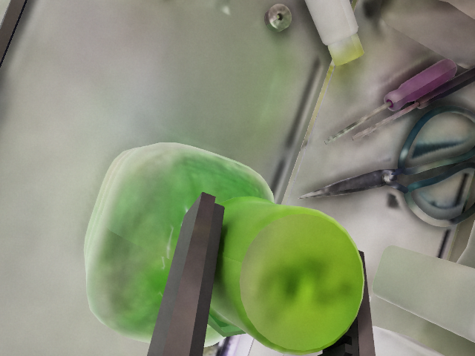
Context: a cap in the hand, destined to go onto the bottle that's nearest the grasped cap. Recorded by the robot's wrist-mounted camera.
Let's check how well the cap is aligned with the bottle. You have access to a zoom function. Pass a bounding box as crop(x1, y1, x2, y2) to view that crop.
crop(100, 76, 380, 356)
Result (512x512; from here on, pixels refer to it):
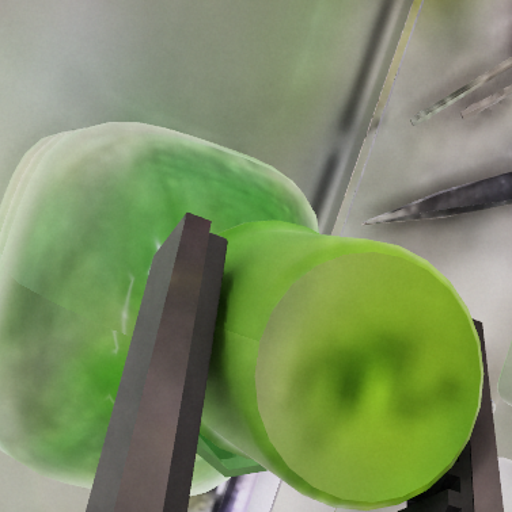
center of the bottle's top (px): x=254, y=397
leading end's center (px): x=270, y=336
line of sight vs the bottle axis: 26°
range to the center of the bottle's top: 16.3 cm
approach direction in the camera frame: [-0.34, -0.05, 0.94]
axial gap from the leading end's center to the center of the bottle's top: 21.9 mm
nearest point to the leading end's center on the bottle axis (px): x=300, y=436
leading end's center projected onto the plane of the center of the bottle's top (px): x=227, y=310
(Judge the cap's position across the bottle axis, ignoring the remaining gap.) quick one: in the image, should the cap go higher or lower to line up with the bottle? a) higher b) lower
b
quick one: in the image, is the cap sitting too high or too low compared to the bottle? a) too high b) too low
a
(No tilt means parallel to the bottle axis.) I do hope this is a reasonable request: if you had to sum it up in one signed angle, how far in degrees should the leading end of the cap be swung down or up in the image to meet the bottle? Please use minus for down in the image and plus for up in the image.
+8°
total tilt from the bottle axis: 8°
